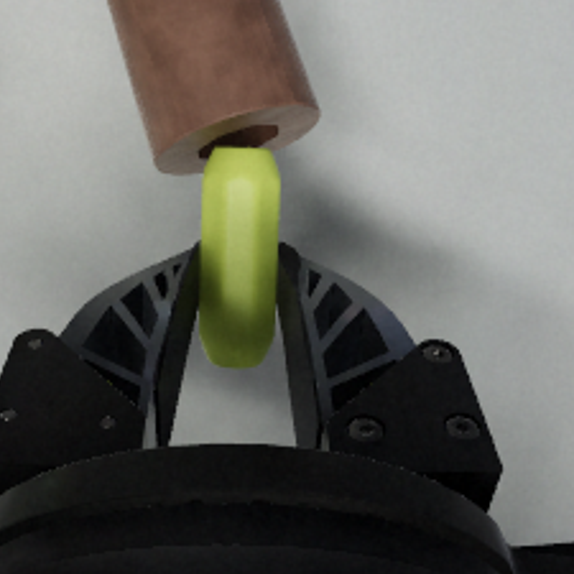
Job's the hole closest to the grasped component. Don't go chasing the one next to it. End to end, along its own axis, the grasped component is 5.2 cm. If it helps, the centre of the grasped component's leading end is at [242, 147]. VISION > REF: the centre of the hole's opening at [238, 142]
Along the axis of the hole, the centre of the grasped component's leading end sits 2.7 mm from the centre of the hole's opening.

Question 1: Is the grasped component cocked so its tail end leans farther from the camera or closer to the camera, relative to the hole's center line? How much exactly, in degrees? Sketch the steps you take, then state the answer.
If it were straight, the grasped component would be seen about 75° from end-on
It's seen about 90° from end-on
Its tail end leans 90 - 75 = 15° farther from the camera, so its leading end points closer to the camera
Answer: Farther, 15°
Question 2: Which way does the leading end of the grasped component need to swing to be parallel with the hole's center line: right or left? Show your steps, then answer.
Leading end at [242, 147]
50 mm back along its center line: [236, 353]
If it were straight, that would be at [308, 351]
The difference has a component of 71.9 px left
At about 4.25 px/mm, that's 71.9 / 4.25 = 16.9 mm
Its tail end leans asin(16.9 / 50) = 20° that way, so its leading end points right
Answer: Left
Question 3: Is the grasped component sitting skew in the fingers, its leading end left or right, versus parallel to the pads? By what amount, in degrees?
0°
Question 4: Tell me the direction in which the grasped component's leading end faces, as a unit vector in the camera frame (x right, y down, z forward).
[0.03, -0.99, -0.11]
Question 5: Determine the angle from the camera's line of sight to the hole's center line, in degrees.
74°
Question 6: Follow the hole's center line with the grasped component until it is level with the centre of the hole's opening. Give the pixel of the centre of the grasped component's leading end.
[239, 137]
